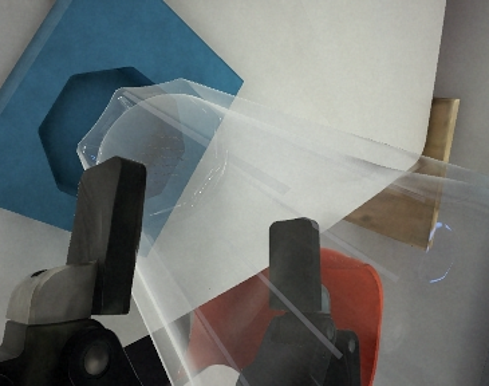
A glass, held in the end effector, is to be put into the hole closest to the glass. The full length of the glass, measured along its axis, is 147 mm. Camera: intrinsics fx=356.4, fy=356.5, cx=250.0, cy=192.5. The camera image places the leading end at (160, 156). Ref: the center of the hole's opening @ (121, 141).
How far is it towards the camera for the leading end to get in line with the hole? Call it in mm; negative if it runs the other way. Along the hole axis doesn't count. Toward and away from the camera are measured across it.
-0.2
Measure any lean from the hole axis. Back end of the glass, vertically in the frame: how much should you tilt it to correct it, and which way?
11°, up
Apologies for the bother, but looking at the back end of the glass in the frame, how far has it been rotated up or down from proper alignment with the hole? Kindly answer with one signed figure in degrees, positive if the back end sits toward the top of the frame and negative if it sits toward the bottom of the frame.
-11°
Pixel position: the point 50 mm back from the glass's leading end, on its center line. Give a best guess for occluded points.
(221, 210)
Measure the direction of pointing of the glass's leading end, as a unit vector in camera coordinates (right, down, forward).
[-0.59, -0.45, 0.67]
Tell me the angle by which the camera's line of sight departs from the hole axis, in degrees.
22 degrees
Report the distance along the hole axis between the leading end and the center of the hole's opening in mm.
45.2 mm
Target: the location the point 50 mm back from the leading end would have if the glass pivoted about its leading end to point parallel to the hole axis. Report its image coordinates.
(227, 183)
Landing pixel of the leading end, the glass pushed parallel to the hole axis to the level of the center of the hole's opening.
(121, 140)
